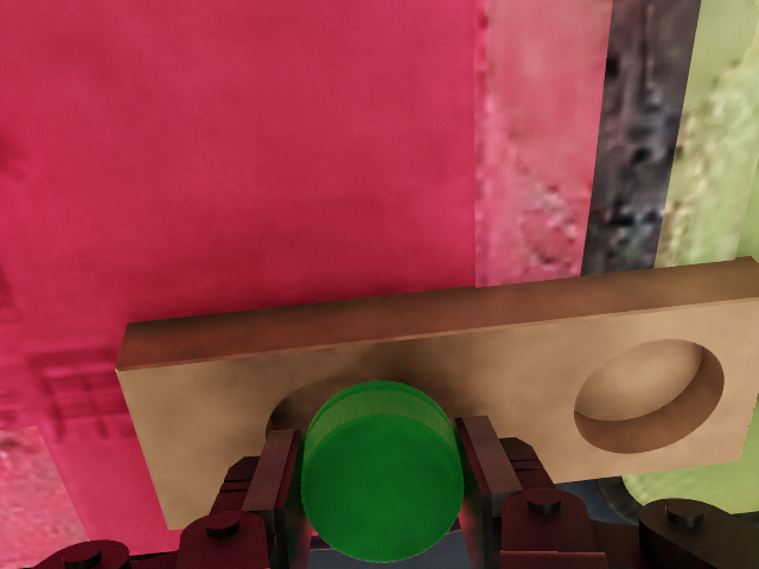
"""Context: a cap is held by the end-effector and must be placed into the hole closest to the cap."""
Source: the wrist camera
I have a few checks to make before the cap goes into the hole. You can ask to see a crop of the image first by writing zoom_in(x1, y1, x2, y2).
zoom_in(250, 219, 600, 569)
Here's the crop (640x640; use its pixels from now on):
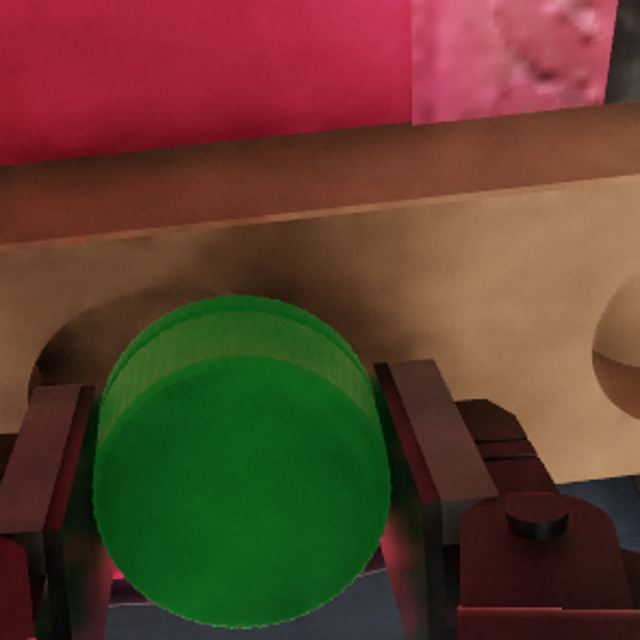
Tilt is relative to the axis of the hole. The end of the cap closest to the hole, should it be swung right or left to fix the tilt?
It should be swung left.
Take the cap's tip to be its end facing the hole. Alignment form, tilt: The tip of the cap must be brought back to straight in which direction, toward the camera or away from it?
The tip must be brought back 20° toward the camera.
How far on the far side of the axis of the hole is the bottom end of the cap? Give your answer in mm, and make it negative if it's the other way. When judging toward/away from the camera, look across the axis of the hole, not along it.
-1.3
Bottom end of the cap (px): (238, 422)
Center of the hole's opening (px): (171, 394)
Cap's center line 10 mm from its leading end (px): (240, 466)
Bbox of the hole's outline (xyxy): [28, 285, 313, 491]
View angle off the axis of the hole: 45°
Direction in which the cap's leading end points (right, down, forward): [-0.02, -0.25, 0.97]
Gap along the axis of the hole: 6.7 mm
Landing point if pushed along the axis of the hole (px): (232, 379)
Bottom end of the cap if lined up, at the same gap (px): (175, 438)
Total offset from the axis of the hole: 7.2 mm
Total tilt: 20°
